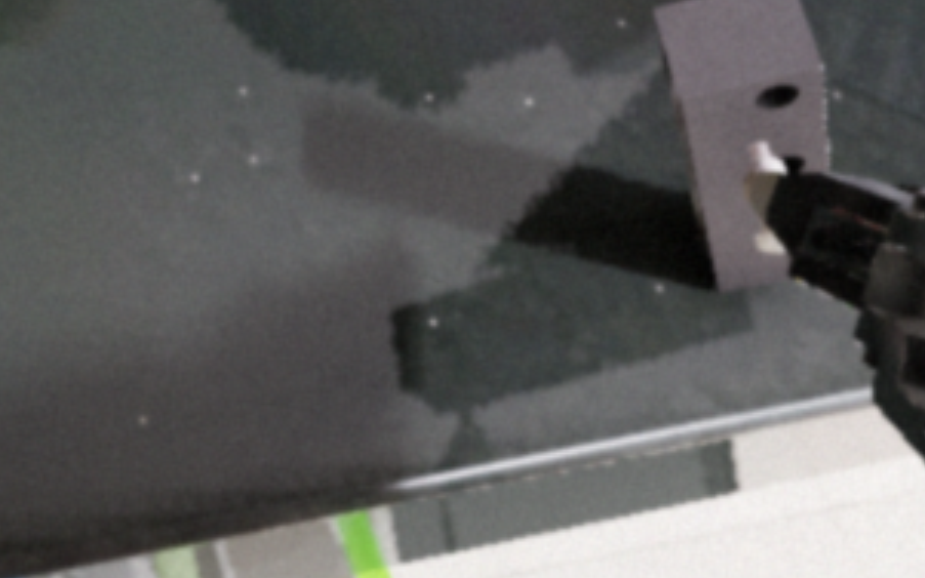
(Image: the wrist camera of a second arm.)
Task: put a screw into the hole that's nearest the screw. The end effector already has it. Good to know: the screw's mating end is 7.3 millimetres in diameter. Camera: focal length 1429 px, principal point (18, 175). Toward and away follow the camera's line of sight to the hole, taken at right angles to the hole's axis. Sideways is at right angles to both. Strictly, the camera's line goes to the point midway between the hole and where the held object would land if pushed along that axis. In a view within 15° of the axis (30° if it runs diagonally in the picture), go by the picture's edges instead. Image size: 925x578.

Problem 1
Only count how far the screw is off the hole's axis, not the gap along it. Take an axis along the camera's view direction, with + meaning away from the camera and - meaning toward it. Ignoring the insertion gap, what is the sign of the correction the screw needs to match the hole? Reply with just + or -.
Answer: -

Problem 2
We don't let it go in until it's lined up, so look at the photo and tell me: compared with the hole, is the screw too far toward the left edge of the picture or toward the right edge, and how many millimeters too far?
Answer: Toward the left edge, 6 mm
